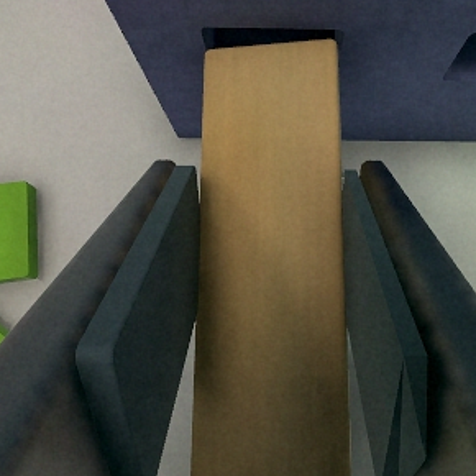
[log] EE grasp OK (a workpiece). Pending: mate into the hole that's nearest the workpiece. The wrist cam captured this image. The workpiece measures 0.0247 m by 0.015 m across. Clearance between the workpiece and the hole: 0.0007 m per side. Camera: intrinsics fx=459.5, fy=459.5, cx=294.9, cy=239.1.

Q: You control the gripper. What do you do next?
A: Roll the workpiece 9 deg clockwise, as seen from its tail end. Then push it straight in.
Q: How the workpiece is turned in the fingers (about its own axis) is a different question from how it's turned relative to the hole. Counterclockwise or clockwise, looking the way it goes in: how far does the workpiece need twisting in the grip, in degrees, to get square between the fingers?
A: clockwise, 9 degrees
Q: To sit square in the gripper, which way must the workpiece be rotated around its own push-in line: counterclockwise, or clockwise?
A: It must be rotated clockwise, by 9 degrees.
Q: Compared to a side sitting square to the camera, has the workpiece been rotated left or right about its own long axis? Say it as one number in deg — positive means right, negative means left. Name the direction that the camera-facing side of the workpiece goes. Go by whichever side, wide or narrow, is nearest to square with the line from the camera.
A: -9
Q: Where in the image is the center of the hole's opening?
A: (273, 55)
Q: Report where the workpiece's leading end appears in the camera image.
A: (275, 64)
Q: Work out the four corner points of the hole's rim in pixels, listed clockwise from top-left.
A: (199, 26), (345, 29), (334, 79), (213, 77)
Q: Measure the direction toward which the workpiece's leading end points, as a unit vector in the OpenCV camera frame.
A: [-0.01, -0.98, 0.21]
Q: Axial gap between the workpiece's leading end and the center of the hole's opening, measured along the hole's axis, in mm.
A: 1.7 mm
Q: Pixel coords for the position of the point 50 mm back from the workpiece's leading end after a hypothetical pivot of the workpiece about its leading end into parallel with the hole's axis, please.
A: (272, 321)
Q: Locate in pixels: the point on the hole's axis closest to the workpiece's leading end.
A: (273, 63)
